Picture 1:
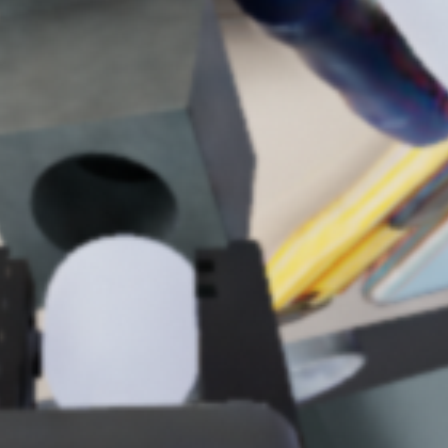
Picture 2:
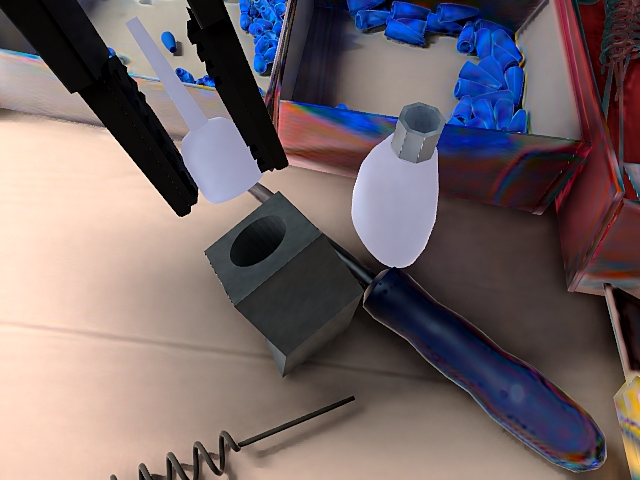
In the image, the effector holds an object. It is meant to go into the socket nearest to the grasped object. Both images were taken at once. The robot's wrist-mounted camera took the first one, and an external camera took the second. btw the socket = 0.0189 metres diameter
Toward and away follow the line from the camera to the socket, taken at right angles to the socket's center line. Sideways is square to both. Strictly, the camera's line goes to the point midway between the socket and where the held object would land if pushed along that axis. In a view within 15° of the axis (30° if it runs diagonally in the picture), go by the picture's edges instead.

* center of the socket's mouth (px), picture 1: (104, 211)
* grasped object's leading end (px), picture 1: (126, 298)
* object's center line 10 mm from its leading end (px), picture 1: (121, 353)
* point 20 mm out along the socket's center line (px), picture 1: (80, 326)
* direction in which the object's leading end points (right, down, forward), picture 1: [0.01, -0.55, 0.84]
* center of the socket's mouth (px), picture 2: (257, 240)
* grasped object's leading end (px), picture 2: (236, 183)
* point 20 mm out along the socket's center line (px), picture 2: (215, 191)
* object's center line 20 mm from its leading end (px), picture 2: (194, 117)
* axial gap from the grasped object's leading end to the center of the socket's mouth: 17 mm
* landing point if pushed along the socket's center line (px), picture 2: (271, 226)
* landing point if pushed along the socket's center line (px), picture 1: (145, 199)

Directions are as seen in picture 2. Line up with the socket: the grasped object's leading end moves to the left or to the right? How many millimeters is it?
6 mm left

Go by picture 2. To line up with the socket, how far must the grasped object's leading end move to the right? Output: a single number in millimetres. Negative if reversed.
-6

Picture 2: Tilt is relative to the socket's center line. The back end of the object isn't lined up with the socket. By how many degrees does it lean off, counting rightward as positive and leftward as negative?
+6°

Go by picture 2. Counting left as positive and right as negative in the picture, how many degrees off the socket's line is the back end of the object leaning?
-6°

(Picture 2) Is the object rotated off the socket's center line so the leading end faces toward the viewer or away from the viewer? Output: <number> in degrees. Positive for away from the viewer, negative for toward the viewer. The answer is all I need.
-7

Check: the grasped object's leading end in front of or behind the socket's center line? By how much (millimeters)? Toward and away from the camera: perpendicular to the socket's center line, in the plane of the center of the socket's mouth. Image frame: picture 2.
1 mm behind

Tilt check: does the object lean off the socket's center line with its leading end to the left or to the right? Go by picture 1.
left
